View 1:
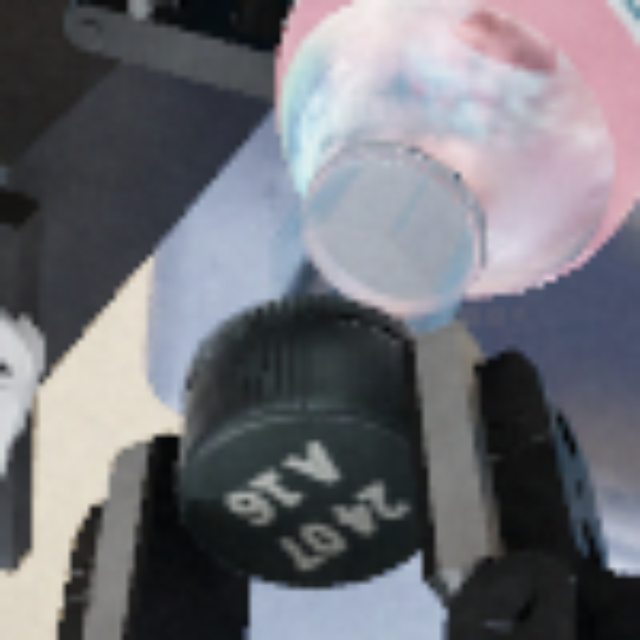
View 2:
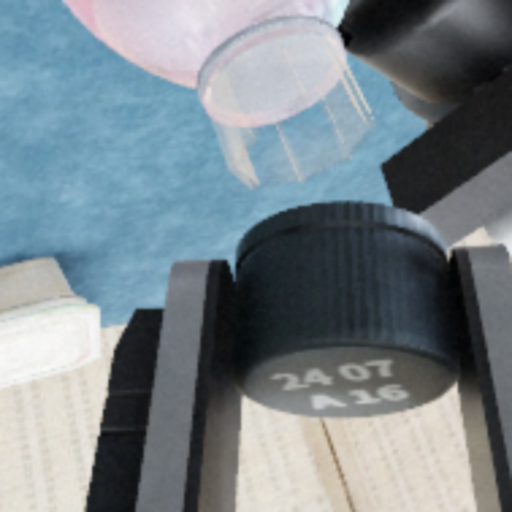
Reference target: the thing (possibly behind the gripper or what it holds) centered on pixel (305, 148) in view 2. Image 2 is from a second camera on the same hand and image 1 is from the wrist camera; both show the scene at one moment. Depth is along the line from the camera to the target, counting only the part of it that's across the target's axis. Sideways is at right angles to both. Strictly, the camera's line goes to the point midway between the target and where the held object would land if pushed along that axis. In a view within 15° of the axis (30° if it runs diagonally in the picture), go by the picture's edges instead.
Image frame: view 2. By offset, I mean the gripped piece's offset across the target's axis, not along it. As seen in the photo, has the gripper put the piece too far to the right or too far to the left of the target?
It has put it too far to the left.
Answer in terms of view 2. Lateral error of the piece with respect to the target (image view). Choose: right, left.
Left
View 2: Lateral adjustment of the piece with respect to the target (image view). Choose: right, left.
Right
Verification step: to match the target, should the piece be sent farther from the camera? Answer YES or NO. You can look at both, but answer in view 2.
YES
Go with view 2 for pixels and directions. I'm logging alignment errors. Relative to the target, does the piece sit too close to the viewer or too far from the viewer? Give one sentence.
It sits too close to the viewer.
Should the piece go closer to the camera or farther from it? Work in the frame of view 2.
Farther
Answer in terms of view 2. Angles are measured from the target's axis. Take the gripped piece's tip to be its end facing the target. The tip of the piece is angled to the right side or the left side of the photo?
It is angled to the right side.
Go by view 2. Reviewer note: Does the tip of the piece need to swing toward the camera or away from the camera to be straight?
The tip needs to swing 12° toward the camera.
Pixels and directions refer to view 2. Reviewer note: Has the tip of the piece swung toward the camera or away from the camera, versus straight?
The tip has swung 12° away from the camera.
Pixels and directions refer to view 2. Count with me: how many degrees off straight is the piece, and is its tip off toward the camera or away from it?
12 degrees, away from the camera.
